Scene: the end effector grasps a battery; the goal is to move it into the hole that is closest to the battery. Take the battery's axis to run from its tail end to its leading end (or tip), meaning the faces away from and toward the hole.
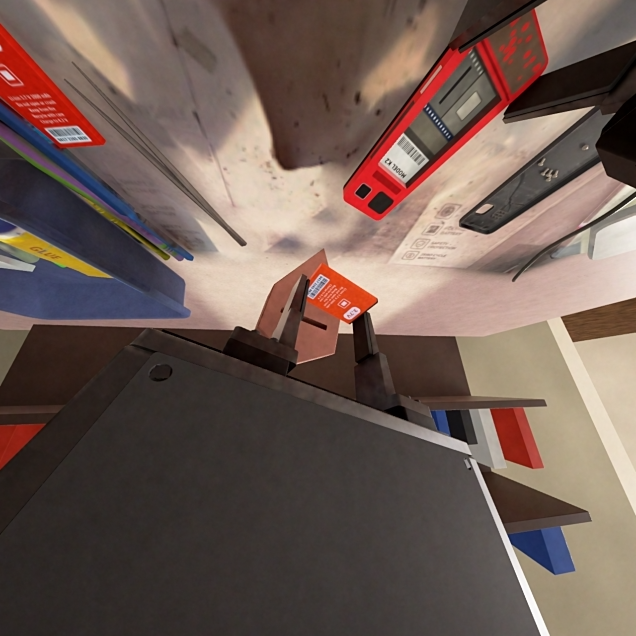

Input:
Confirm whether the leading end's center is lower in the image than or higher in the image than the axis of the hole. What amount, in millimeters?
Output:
4.9 mm lower
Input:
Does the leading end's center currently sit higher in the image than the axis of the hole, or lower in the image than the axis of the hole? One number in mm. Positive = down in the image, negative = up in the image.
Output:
4.9
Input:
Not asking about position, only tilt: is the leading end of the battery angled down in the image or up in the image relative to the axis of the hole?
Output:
down
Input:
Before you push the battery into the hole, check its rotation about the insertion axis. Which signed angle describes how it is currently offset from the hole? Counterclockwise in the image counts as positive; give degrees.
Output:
-4°
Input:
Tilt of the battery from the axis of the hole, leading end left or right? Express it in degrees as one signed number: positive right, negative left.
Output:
-7
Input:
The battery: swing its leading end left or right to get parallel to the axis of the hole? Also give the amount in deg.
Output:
7 degrees right
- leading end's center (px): (325, 309)
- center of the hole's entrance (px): (304, 319)
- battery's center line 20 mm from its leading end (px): (339, 295)
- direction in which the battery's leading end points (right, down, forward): [-0.53, 0.52, 0.67]
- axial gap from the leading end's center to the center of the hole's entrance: 42.0 mm
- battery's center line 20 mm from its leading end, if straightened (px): (338, 300)
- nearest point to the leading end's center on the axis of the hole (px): (324, 303)
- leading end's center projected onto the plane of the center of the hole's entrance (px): (305, 323)
